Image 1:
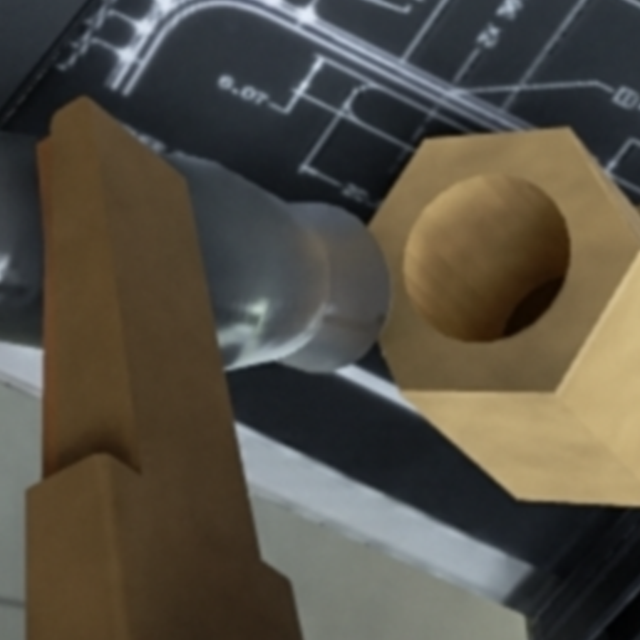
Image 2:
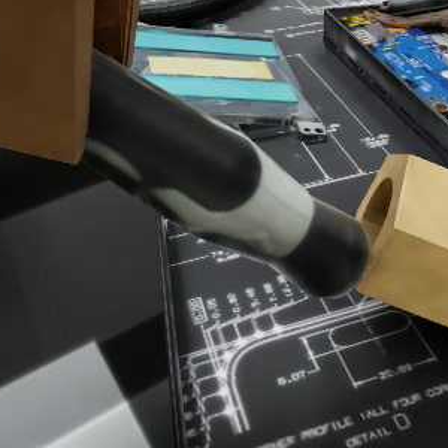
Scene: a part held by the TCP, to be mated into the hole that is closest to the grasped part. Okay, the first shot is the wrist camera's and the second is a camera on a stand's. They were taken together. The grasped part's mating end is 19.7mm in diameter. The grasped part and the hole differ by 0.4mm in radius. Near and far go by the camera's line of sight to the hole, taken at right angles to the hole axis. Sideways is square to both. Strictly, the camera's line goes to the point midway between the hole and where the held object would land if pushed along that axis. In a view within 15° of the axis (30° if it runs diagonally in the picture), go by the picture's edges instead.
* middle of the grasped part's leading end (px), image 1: x=333, y=289
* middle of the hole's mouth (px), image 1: x=484, y=255
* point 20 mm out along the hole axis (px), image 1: x=407, y=174
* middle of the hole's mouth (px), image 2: x=373, y=218
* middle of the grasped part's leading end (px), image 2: x=345, y=265
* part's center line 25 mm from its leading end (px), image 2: x=251, y=206
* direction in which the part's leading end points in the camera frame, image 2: [0.79, 0.52, 0.33]
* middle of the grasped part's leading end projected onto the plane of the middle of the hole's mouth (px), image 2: x=368, y=273
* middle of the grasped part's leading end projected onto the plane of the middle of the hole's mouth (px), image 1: x=353, y=307
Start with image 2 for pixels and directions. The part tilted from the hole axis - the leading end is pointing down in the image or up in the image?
down
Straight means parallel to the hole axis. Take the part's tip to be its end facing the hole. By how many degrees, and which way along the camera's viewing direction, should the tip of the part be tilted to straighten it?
18° toward the camera
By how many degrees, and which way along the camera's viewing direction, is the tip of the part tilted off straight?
18° away from the camera
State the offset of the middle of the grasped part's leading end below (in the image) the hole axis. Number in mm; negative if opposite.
+11.9
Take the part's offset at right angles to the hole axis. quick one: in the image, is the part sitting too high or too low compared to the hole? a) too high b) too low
b
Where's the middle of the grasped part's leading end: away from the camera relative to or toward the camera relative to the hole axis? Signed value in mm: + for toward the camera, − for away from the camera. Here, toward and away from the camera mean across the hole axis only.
+12.6
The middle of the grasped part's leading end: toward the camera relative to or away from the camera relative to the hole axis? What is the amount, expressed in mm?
12.6 mm toward
